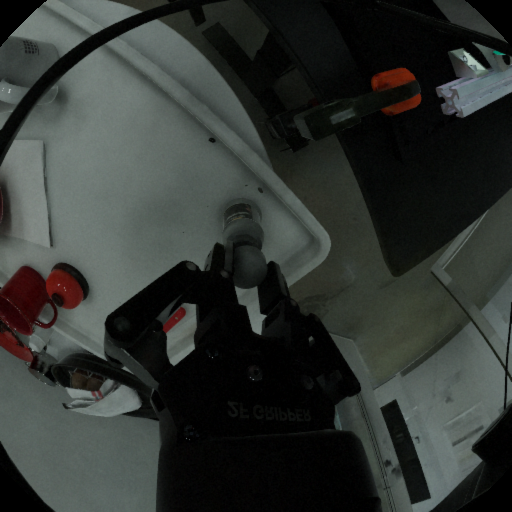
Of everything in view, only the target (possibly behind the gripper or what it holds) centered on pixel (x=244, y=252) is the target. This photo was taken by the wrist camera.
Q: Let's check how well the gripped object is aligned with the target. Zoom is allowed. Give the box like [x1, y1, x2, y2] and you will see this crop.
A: [180, 200, 280, 300]
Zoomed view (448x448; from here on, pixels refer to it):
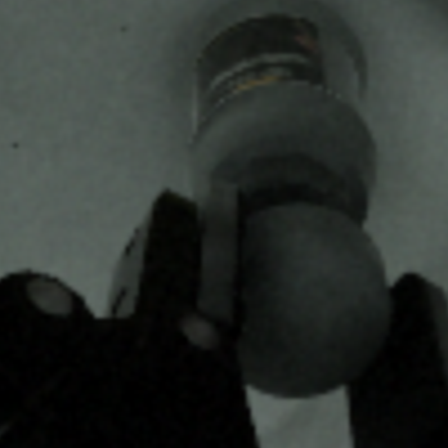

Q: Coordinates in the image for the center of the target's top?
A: [287, 233]

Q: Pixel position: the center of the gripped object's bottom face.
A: [293, 293]

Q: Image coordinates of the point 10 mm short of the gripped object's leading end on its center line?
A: [302, 321]

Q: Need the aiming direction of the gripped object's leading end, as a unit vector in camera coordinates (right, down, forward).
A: [-0.19, -0.40, 0.90]

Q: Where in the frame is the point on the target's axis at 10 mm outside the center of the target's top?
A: [290, 265]

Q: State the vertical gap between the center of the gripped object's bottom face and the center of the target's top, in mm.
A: 20 mm

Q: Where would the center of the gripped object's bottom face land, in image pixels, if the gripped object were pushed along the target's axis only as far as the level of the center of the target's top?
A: [286, 225]

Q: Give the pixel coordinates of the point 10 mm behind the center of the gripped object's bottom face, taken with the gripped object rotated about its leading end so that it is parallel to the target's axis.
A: [296, 331]

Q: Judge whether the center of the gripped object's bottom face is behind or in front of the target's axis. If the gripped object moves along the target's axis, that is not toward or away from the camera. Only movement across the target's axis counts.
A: in front

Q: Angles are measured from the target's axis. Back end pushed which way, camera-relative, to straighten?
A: Away from the camera.

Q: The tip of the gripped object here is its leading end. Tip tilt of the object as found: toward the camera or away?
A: As found, the tip is tilted 10.2° away from the camera.

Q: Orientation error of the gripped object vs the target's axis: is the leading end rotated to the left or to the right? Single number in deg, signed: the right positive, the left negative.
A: -6.1

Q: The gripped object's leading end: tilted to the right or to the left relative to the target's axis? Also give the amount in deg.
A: left, 6.1°
